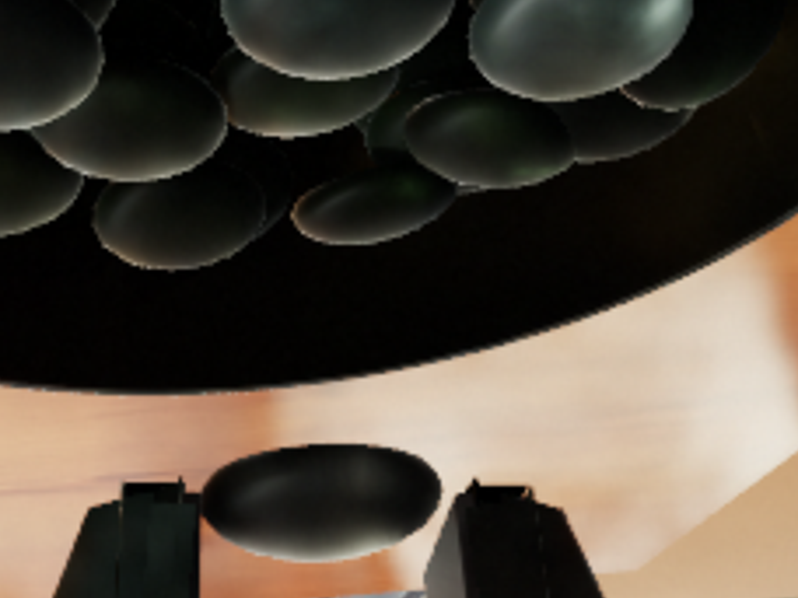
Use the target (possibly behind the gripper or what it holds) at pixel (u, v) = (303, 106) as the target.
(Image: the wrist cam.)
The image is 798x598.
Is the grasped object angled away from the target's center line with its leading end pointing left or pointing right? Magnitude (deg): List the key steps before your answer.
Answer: Leading end at (319, 477)
10 mm back along its center line: (326, 593)
If it were straight, that would be at (334, 592)
The difference has a component of 7.5 px left
At about 11.92 px/mm, that's 7.5 / 11.92 = 0.6 mm
Its rear end leans asin(0.6 / 10) = 3° that way, so its leading end points right
=> 3° right
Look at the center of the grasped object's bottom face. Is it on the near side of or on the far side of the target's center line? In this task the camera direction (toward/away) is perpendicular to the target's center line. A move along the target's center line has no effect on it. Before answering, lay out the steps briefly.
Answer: Leading end at (319, 477), target at (303, 106)
Gap along the axis ≈ 40.4 mm
Pushed straight on, it lands at (272, 98)
Its miss has a component of 12.1 px to the near side
Scale that way ≈ 5.38 px/mm
Offset = 12.1 / 5.38 = 2.2 mm
=> near side
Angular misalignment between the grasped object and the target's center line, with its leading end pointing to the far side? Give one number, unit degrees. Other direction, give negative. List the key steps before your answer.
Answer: Leading end at (319, 477)
10 mm back along its center line: (326, 593)
If it were straight, that would be at (334, 592)
The difference has a component of 0.0 px to the far side
At about 2.75 px/mm, that's 0.0 / 2.75 = 0.0 mm
Its rear end leans asin(0.0 / 10) = 0° that way
=> 0
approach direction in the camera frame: [-0.11, -0.86, 0.50]
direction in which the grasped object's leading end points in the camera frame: [-0.05, -0.87, 0.50]
